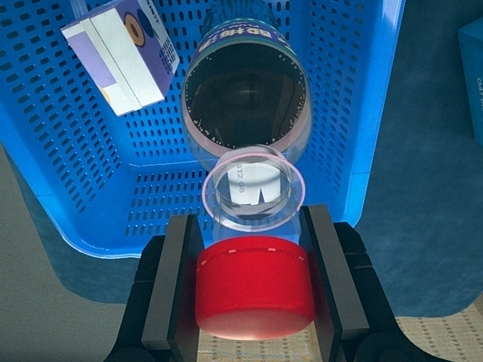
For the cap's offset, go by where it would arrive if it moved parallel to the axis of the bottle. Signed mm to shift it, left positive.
-1.9 mm
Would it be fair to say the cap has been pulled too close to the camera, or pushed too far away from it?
pushed
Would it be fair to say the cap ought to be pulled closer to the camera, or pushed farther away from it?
pulled
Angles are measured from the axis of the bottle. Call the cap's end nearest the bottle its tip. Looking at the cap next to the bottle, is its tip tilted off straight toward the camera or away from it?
Its tip is tilted off toward the camera.
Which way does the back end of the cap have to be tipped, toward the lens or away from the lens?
Toward the lens
